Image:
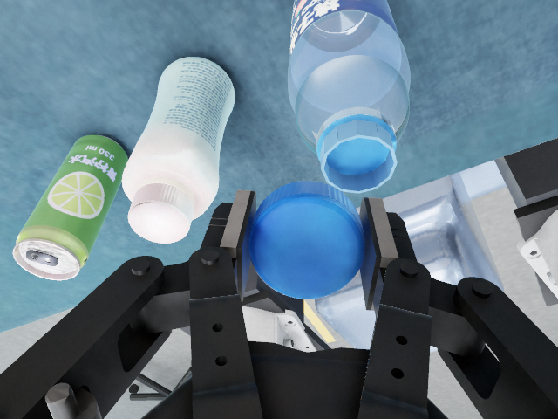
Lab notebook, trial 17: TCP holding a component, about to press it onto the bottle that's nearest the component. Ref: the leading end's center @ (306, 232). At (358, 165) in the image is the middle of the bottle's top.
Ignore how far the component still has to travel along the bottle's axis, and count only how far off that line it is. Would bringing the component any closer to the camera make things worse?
Yes
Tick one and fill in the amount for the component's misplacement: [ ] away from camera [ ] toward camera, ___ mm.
Toward camera, 11.9 mm
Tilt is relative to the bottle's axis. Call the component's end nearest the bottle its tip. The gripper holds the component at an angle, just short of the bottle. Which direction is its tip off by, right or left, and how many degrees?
Left, 2 degrees
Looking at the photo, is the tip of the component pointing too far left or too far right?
It's pointing too far left.
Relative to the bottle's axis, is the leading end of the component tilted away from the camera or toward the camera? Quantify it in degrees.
away, 24 degrees
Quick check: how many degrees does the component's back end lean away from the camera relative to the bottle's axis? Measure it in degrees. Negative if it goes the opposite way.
-24
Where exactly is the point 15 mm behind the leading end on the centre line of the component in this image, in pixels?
(306, 250)
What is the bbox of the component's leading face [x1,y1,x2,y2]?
[252, 180, 361, 280]
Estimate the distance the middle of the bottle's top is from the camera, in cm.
20.6 cm
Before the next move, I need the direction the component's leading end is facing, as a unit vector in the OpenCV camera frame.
[0.06, -0.36, 0.93]
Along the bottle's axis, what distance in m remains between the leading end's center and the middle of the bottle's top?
0.0494 m
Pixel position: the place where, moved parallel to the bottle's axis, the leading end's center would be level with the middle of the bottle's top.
(305, 149)
